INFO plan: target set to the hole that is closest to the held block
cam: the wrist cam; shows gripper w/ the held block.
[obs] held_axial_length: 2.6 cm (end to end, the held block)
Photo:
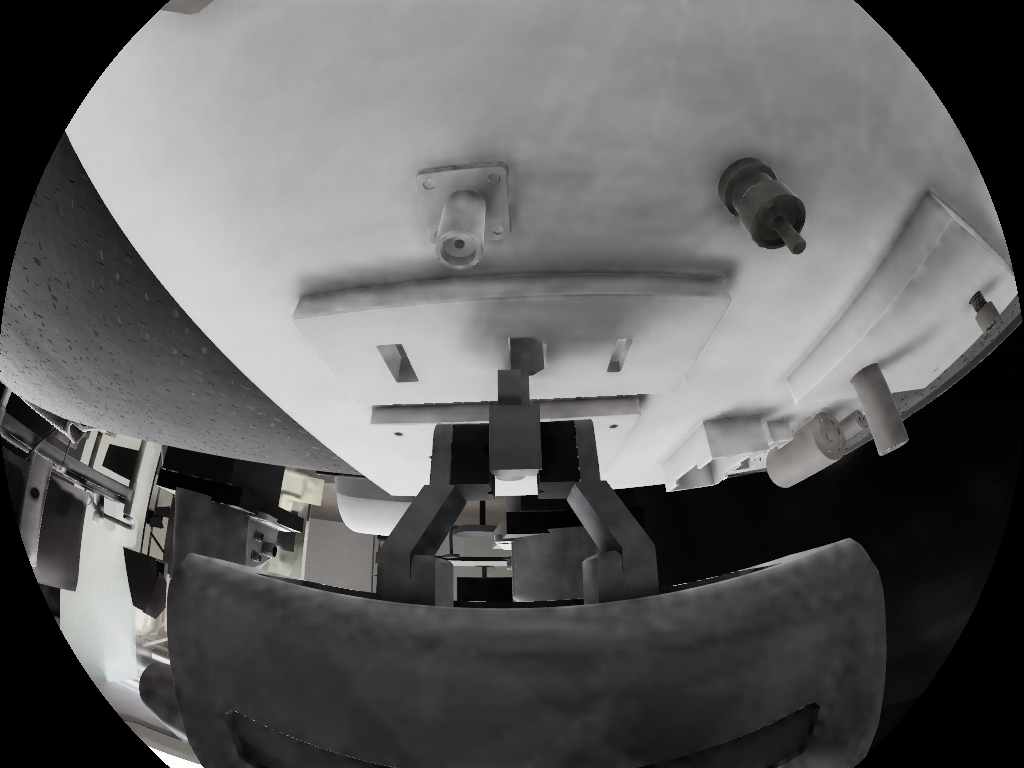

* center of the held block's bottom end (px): (513, 380)
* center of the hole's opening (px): (527, 358)
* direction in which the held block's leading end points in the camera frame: [-0.02, -0.94, 0.33]
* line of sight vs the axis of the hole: 54.8°

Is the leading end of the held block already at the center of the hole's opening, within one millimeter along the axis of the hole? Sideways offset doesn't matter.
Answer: no
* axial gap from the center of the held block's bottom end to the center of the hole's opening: 0.52 cm
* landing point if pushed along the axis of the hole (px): (512, 365)

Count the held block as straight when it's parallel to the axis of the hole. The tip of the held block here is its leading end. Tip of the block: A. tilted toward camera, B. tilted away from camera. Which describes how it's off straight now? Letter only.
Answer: A

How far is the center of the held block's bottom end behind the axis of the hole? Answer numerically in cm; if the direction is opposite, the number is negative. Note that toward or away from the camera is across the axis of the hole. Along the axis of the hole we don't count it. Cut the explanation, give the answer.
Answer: +0.30

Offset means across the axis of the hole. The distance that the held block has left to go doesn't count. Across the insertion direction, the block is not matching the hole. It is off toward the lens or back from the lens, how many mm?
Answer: Back from the lens, 3.0 mm.

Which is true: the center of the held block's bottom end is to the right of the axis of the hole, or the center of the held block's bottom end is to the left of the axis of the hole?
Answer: left

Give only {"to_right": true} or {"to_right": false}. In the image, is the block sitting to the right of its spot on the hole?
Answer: {"to_right": false}
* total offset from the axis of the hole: 0.52 cm
